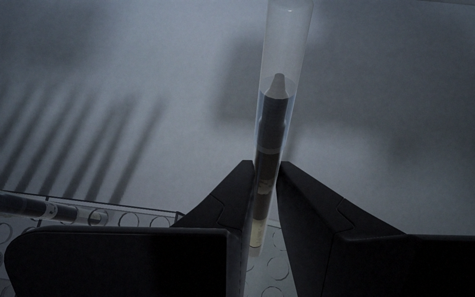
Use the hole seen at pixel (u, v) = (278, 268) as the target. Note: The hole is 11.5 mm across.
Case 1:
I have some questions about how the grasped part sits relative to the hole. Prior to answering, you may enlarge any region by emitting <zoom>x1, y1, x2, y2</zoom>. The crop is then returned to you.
<zoom>200, 177, 320, 297</zoom>
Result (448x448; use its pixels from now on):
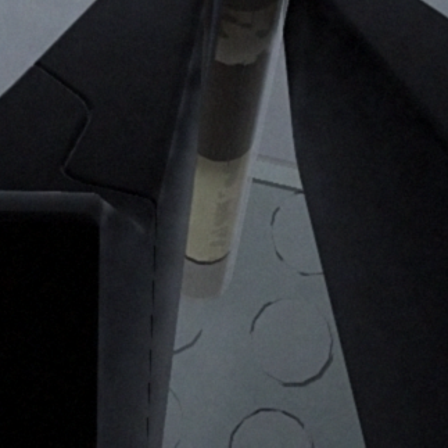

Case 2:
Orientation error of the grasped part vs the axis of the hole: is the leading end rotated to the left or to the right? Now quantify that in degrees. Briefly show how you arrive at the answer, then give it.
Leading end at [199, 270]
50 mm back along its center line: [226, 88]
If it were straight, that would be at [188, 275]
The difference has a component of 41.1 px to the right
At about 9.4 px/mm, that's 41.1 / 9.4 = 4.4 mm
Its back end leans asin(4.4 / 50) = 5° that way, so its leading end points to the left
So: Left, 5°

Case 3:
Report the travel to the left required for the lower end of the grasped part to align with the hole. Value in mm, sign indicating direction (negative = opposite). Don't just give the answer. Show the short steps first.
Leading end at [199, 270], hole at [291, 341]
Gap along the axis ≈ 5.3 mm
Pushed straight in, it lands at [199, 270]
Its miss has a component of 90.0 px to the left
Scale that way ≈ 6.82 px/mm
Offset = 90.0 / 6.82 = 13.2 mm
So: -13.2

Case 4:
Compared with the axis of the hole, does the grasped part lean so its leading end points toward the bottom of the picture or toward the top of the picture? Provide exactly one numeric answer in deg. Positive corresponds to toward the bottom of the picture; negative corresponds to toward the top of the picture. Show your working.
Leading end at [199, 270]
50 mm back along its center line: [226, 88]
If it were straight, that would be at [188, 275]
The difference has a component of 188.6 px toward the top of the picture
At about 9.66 px/mm, that's 188.6 / 9.66 = 19.5 mm
Its back end leans asin(19.5 / 50) = 23° that way, so its leading end points toward the bottom of the picture
So: 23

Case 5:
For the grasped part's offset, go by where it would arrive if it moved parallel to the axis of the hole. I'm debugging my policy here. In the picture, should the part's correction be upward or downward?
Downward

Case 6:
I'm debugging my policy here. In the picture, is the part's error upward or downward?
Upward
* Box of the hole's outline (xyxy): [252, 298, 332, 384]
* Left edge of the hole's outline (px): [251, 340]
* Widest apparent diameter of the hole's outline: 86 px
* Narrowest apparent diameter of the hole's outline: 80 px
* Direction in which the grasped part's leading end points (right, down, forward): [-0.02, 0.66, 0.75]
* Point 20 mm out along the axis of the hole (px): [300, 351]
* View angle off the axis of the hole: 5°
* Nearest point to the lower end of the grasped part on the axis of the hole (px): [293, 343]
